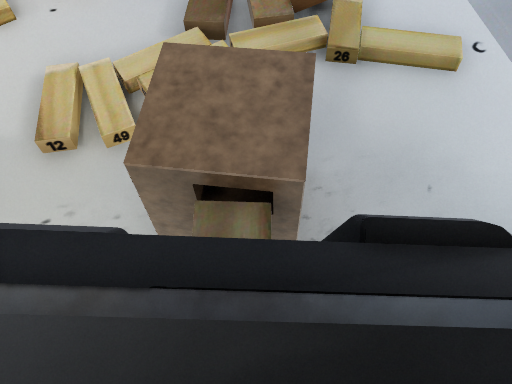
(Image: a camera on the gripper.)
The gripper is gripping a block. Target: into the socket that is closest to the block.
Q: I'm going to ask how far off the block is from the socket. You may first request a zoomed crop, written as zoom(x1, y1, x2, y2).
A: zoom(170, 120, 340, 290)
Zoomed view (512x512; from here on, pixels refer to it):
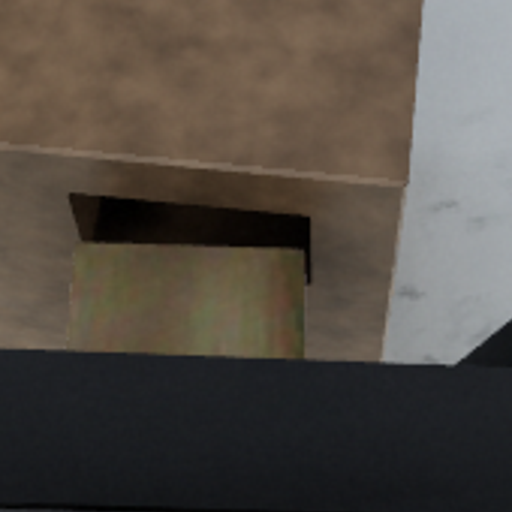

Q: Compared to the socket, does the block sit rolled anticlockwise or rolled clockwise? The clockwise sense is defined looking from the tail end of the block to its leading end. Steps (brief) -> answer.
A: Across its leading end, its midline runs from (78, 267) to (302, 273)
Matched to the socket, that would run from (79, 270) to (302, 270)
So it's rolled about 4° clockwise
Final answer: clockwise

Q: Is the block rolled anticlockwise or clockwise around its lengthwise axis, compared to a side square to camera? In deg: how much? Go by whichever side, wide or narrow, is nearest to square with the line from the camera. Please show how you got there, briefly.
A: Across its leading end, its midline runs from (78, 267) to (302, 273)
Square to the camera, that would run from (78, 266) to (302, 274)
So it's rolled about 1° anticlockwise
Final answer: anticlockwise, 1°

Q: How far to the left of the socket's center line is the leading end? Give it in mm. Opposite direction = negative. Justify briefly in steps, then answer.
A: Leading end at (190, 270), socket at (193, 240)
Gap along the axis ≈ 3.5 mm
Pushed straight in, it lands at (196, 240)
Its miss has a component of 2.4 px to the right
Scale that way ≈ 9.79 px/mm
Offset = 2.4 / 9.79 = 0.2 mm
Final answer: -0.2

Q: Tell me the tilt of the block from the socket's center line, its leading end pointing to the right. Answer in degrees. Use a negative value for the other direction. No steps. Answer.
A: -7

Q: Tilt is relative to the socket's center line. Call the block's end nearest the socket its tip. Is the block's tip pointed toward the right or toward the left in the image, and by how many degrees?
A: Toward the left, 7°

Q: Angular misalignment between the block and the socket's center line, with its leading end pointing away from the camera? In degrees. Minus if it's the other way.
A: -3

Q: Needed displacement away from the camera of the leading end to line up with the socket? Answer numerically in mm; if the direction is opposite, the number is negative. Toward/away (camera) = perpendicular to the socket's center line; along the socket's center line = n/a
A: 0.1
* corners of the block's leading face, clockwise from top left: (74, 240), (307, 247), (297, 298), (82, 292)
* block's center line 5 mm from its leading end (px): (189, 316)
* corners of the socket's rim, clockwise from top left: (67, 192), (312, 216), (310, 285), (85, 262)
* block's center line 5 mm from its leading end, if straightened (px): (183, 314)
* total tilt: 8°
